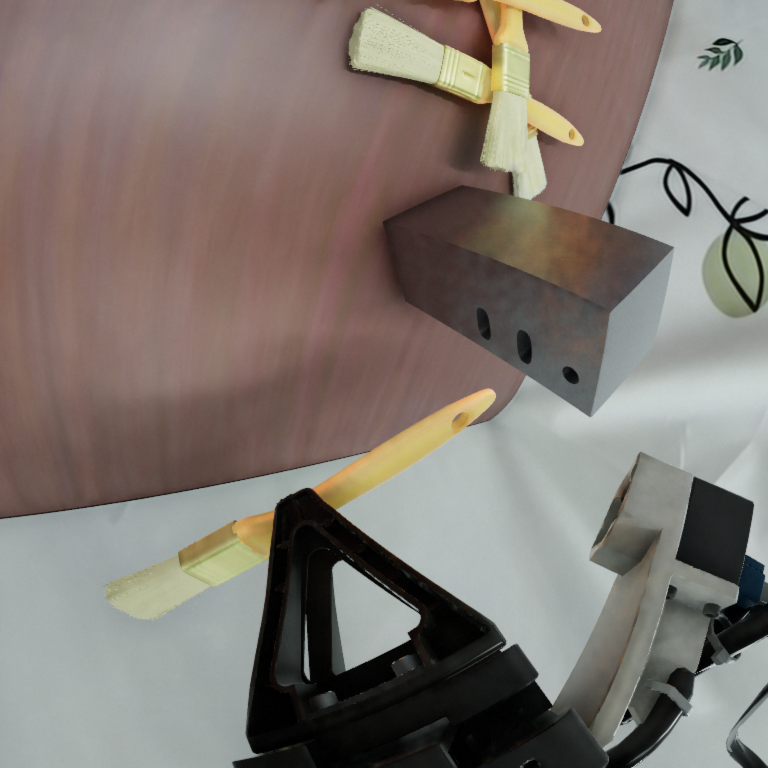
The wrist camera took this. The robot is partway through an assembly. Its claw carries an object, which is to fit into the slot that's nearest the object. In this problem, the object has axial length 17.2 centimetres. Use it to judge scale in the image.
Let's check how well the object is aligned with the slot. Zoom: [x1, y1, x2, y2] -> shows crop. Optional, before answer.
[350, 280, 610, 540]
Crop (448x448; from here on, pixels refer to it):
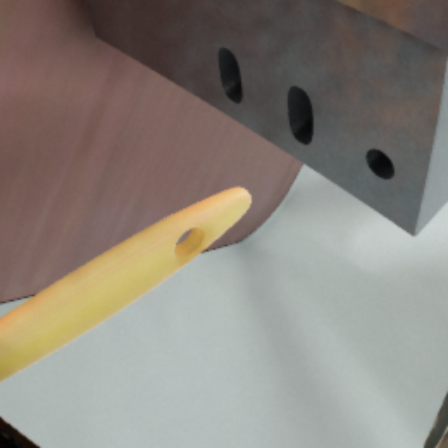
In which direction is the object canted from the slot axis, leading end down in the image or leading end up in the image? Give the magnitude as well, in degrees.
Down, 5°
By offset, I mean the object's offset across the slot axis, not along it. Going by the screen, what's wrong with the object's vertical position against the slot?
It's low
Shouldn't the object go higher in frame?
Yes
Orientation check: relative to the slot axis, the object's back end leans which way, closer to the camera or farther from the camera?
Farther
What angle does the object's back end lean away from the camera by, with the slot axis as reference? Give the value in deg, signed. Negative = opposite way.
5
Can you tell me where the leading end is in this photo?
(248, 194)
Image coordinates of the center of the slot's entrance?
(300, 116)
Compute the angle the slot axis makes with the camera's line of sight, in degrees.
56°
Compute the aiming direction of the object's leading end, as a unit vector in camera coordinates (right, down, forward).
[0.85, -0.51, 0.14]
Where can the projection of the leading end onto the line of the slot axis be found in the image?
(231, 171)
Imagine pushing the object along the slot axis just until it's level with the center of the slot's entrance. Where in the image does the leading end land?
(315, 138)
